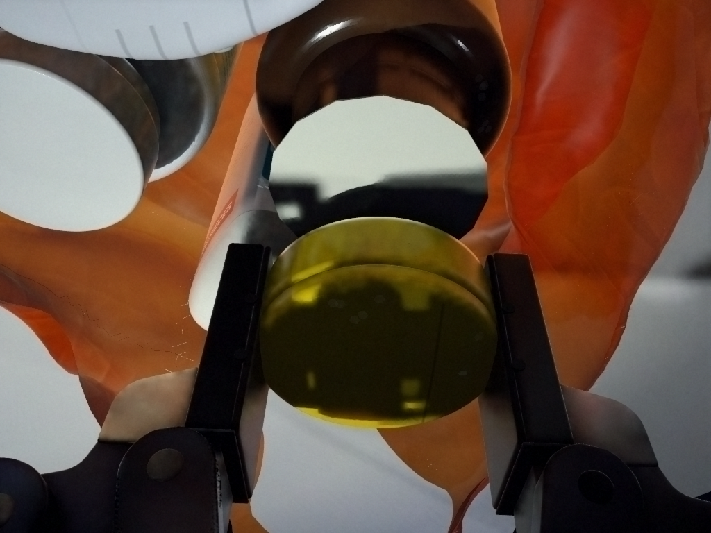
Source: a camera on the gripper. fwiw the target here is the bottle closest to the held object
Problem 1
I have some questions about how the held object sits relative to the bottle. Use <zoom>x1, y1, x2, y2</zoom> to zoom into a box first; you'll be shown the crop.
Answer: <zoom>210, 50, 640, 480</zoom>
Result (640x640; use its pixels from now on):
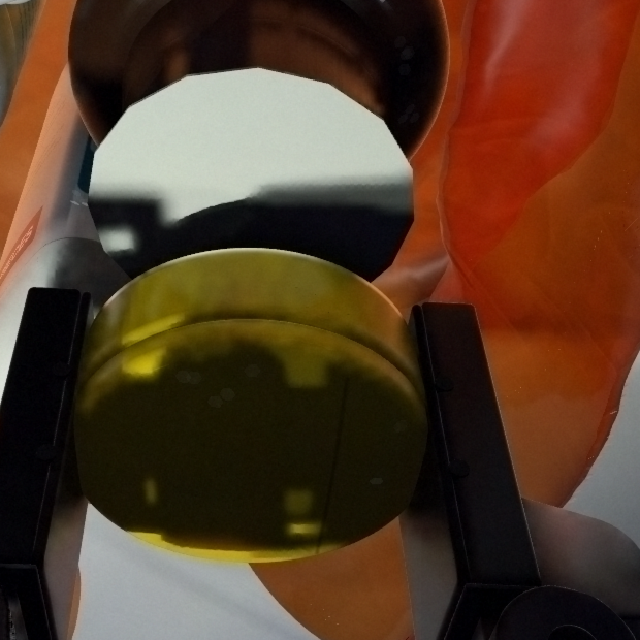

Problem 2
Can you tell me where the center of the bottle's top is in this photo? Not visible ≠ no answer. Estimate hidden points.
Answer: (249, 212)

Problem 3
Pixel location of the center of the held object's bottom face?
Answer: (248, 373)

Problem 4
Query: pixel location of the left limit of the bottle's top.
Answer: (87, 205)

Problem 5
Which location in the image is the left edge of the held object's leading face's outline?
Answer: (84, 368)

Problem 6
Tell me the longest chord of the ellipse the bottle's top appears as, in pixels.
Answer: 326

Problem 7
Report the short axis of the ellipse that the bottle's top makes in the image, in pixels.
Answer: 251

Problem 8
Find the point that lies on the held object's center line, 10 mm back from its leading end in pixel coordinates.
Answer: (248, 439)

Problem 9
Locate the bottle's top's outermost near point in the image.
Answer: (256, 68)

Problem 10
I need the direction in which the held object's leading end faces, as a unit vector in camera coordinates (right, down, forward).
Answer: [0.03, -0.71, 0.71]

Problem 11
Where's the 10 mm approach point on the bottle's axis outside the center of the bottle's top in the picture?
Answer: (246, 274)

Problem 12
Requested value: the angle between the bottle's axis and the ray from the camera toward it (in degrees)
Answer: 40.5

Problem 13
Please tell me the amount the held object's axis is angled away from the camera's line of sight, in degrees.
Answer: 48.2

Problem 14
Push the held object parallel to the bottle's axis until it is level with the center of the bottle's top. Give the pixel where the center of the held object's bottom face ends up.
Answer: (251, 319)

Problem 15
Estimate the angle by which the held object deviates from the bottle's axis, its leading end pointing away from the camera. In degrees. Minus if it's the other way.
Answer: 2.2

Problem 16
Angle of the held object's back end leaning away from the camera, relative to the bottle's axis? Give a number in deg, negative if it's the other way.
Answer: -2.2

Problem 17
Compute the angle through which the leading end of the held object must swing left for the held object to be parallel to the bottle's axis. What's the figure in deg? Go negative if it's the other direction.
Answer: -1.6

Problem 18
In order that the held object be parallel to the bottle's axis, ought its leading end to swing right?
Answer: Yes

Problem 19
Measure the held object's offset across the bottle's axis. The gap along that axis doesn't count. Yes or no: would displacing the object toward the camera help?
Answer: Yes

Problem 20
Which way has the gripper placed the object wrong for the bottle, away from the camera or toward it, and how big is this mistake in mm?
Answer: Away from the camera, 18 mm.

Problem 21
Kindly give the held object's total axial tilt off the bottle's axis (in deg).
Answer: 2.7
